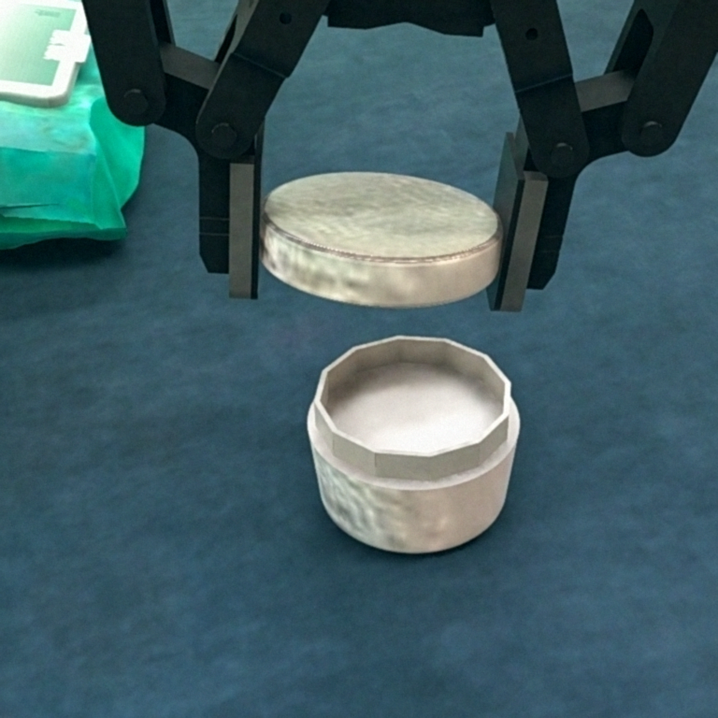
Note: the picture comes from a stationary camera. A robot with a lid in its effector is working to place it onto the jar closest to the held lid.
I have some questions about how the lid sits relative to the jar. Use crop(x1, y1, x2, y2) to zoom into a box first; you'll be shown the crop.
crop(130, 70, 550, 490)
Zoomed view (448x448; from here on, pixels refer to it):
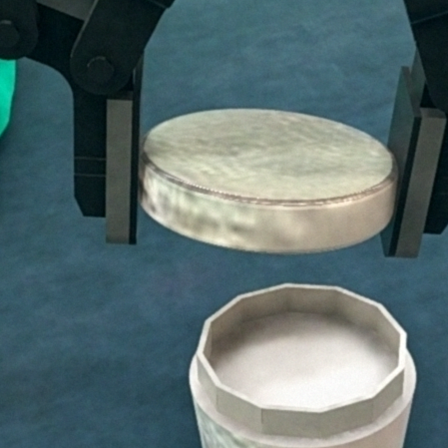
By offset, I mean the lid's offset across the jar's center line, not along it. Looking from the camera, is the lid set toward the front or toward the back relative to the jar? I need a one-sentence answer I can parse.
It is set toward the back.
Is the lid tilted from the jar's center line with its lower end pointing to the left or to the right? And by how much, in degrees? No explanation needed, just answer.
5° left
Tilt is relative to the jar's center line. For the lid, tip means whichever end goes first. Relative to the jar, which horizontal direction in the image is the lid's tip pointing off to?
Left
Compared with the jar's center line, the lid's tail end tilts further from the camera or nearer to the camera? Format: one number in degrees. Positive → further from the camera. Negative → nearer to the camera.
8
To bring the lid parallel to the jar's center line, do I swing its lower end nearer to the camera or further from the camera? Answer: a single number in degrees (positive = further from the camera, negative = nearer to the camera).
8
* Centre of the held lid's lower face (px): (264, 200)
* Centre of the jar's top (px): (302, 343)
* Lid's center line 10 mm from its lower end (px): (268, 157)
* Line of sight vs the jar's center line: 52°
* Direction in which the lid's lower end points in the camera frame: [-0.07, 0.88, 0.47]
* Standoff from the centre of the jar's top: 39.0 mm
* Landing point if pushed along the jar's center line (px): (267, 341)
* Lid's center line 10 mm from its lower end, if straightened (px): (263, 160)
